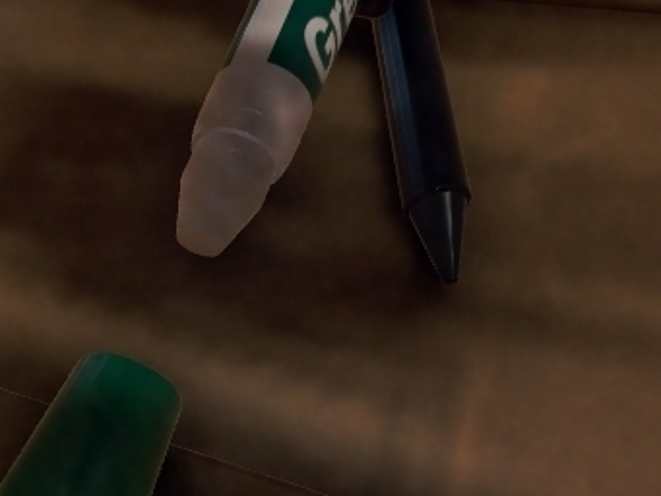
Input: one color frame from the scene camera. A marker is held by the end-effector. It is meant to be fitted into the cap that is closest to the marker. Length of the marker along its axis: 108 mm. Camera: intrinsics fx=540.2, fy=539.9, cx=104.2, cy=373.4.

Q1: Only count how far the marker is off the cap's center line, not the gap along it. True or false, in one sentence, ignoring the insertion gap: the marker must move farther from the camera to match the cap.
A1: False, it must not move farther from the camera.
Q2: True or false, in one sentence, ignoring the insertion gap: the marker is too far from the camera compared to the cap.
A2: True, it is too far from the camera.
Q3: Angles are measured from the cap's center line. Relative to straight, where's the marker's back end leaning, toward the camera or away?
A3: It's leaning toward the camera.
